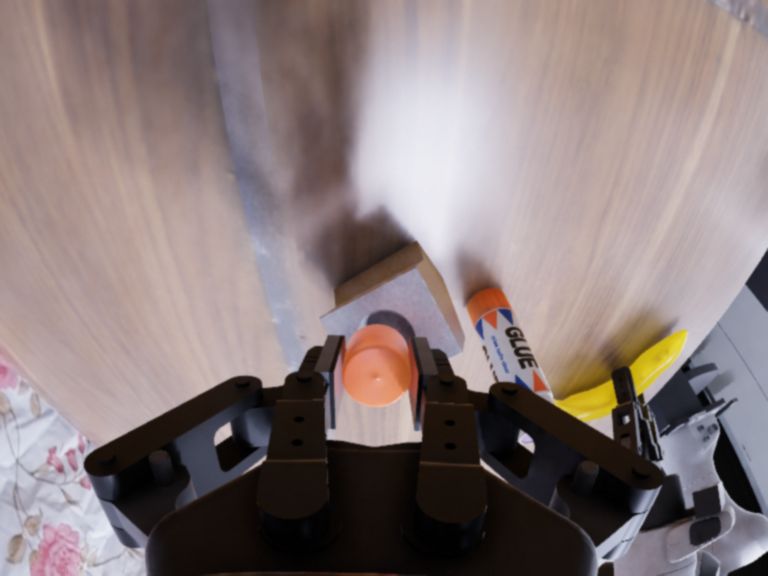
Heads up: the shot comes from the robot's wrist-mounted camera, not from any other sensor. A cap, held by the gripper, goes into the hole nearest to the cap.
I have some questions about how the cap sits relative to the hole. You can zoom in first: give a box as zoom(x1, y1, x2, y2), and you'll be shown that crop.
zoom(330, 260, 470, 400)
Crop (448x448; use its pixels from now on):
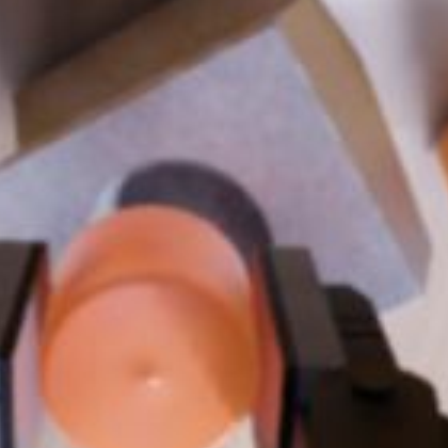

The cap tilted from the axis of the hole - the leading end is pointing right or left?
left

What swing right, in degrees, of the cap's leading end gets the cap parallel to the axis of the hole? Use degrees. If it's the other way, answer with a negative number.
14.6

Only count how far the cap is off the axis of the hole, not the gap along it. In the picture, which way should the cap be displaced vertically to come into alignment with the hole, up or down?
Up

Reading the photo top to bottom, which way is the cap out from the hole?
Toward the bottom
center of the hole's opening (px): x=179, y=252
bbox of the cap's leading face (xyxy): [51, 205, 250, 390]
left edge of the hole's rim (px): x=87, y=243
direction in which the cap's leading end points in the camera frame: [0.00, -0.20, 0.98]
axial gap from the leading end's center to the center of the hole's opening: 14.5 mm
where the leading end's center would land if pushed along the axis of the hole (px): x=177, y=265
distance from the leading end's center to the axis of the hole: 2.1 mm
